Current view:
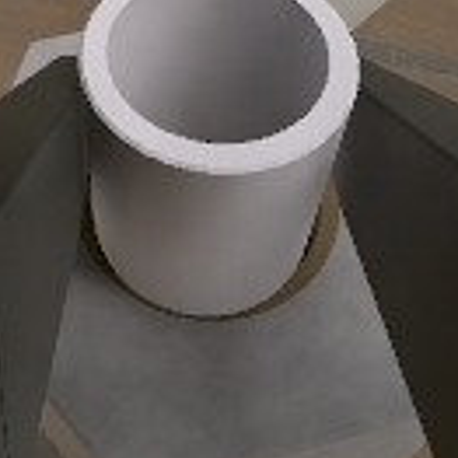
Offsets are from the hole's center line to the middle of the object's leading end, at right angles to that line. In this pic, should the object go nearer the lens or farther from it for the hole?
Farther
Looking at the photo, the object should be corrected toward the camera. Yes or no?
No
